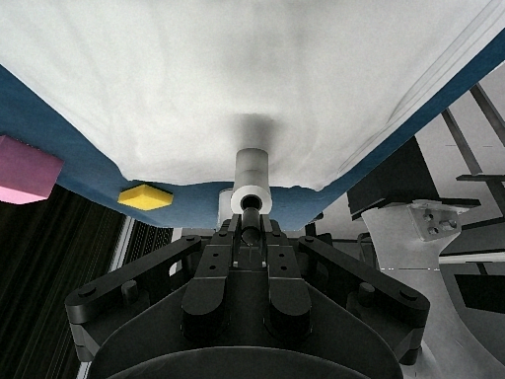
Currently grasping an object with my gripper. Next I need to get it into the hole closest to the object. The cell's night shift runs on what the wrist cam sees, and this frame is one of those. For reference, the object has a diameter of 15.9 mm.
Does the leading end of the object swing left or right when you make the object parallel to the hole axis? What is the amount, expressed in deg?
0°

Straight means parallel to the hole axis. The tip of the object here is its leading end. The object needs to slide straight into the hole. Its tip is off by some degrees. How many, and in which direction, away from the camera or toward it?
12 degrees, away from the camera.

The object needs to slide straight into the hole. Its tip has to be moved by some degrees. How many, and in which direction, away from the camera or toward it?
12 degrees, toward the camera.

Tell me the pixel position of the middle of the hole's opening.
[251, 204]

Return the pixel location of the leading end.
[251, 214]

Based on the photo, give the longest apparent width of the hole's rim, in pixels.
18

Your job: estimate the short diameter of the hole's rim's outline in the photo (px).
16

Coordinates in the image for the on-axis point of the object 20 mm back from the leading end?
[250, 223]

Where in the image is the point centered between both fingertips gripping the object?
[250, 228]

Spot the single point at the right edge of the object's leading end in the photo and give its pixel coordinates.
[259, 215]

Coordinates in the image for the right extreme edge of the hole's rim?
[260, 204]

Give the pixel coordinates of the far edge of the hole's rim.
[251, 211]

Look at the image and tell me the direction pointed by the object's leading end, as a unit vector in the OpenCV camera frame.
[0.00, -0.21, 0.98]

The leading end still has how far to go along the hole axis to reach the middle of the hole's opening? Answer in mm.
25 mm

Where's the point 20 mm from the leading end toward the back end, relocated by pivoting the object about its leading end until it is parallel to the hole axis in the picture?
[251, 227]

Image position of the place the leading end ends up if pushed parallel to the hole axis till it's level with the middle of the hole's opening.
[251, 202]
